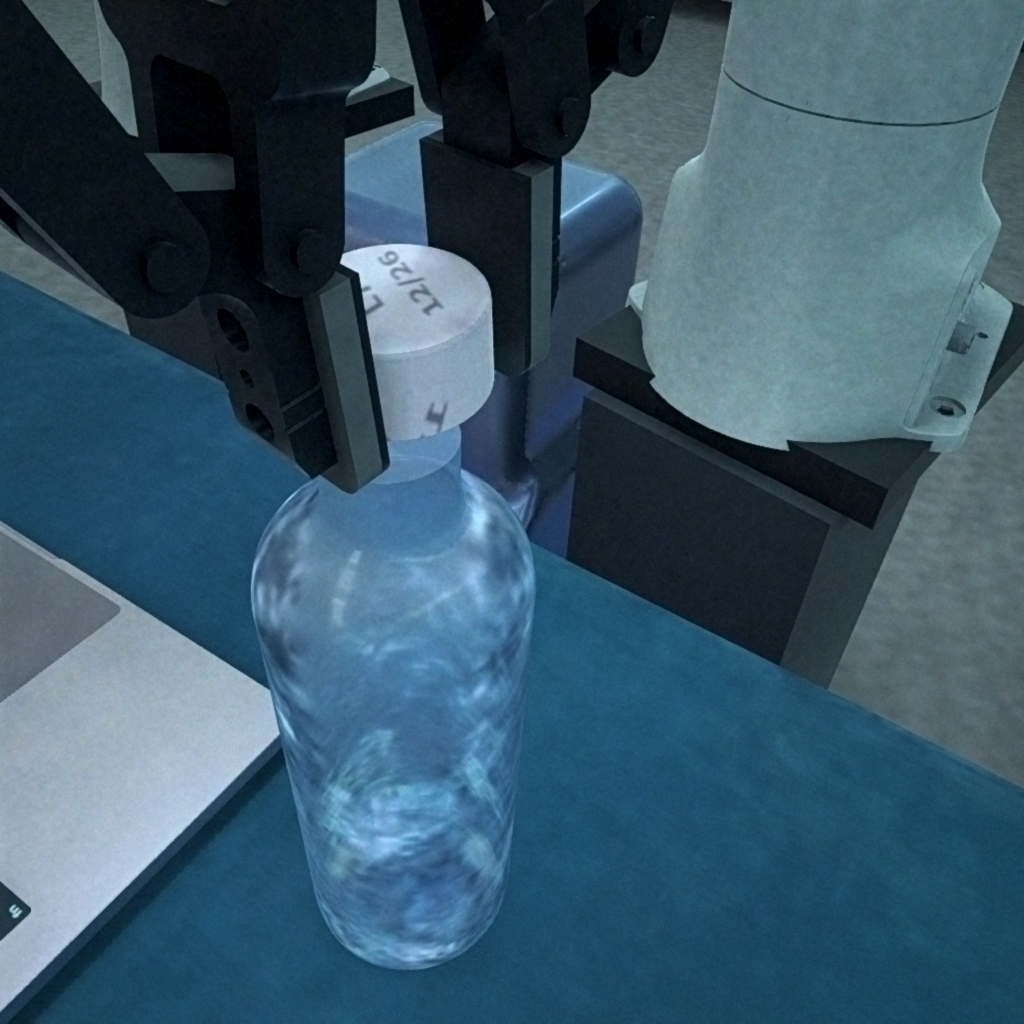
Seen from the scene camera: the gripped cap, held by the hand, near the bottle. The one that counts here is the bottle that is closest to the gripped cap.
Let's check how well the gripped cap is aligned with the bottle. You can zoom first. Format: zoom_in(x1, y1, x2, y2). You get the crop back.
zoom_in(250, 240, 550, 540)
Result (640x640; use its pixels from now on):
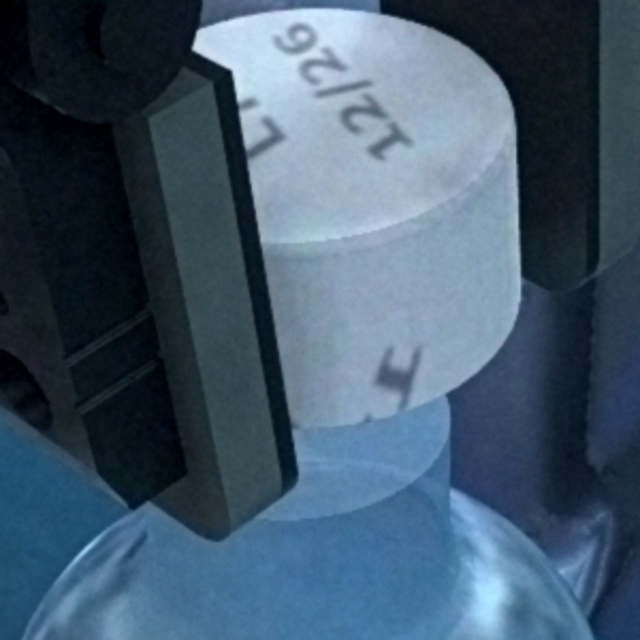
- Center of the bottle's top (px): (294, 417)
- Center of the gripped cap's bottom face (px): (319, 297)
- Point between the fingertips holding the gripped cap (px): (346, 280)
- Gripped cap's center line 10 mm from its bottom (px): (307, 193)
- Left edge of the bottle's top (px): (133, 425)
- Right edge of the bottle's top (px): (452, 409)
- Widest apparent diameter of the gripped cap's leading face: 404 px
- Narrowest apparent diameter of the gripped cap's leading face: 248 px
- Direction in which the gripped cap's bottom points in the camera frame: [0.01, 0.70, 0.72]
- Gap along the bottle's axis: 10.7 mm
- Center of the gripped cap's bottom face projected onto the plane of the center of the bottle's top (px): (325, 405)
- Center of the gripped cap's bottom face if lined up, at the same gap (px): (287, 310)
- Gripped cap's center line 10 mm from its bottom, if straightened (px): (313, 189)

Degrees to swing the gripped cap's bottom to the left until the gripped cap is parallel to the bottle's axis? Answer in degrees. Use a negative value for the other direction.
3

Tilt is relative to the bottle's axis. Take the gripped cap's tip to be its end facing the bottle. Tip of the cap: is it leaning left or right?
Right.

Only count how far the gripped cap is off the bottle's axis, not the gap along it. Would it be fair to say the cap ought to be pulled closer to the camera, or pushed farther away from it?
pulled

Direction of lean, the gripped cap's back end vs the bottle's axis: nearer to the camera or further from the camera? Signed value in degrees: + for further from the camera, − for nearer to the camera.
-3

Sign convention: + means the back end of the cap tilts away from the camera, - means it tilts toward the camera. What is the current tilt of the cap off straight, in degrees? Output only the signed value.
-3
